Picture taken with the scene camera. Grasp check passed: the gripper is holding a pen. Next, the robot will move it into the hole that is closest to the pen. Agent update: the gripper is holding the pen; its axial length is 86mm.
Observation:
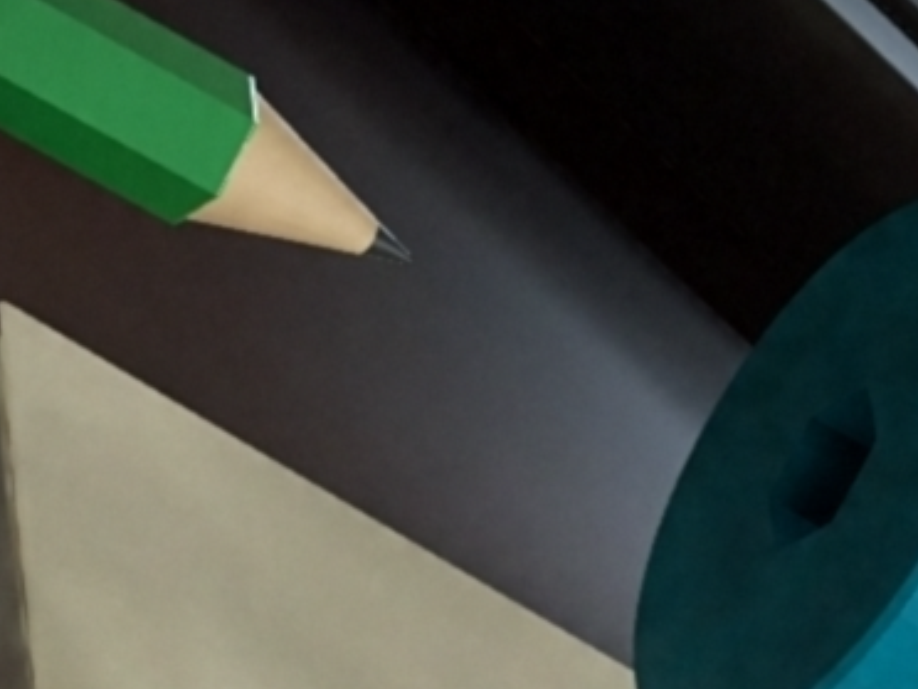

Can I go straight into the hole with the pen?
No. Move the pen 1.4 mm up in the image and 0.9 mm towards the camera. Then slide it straight in.
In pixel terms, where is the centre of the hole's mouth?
(822, 468)
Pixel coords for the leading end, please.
(410, 261)
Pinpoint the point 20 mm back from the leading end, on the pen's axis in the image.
(59, 64)
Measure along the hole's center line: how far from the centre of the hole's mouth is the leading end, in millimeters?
23.2 mm
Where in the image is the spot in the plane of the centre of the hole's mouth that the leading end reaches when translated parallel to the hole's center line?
(800, 490)
